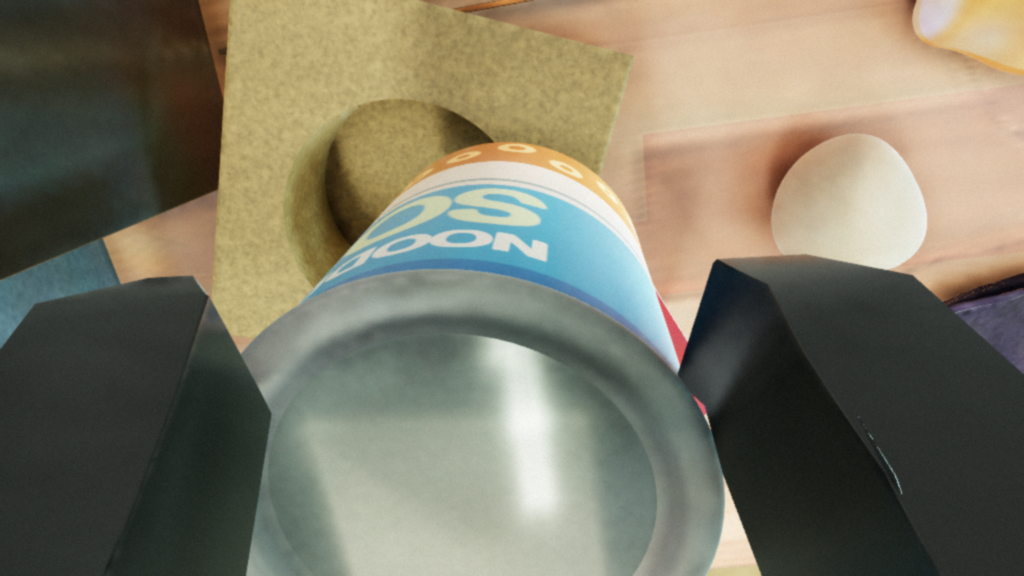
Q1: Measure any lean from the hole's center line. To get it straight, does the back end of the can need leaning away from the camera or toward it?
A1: Toward the camera

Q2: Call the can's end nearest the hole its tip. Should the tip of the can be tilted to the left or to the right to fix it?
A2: The tip should be tilted to the left.

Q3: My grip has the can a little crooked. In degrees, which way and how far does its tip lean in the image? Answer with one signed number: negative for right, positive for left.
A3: -3.4°

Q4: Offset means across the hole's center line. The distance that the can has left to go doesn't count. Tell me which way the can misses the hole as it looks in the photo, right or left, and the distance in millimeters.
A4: Right, 29 millimeters
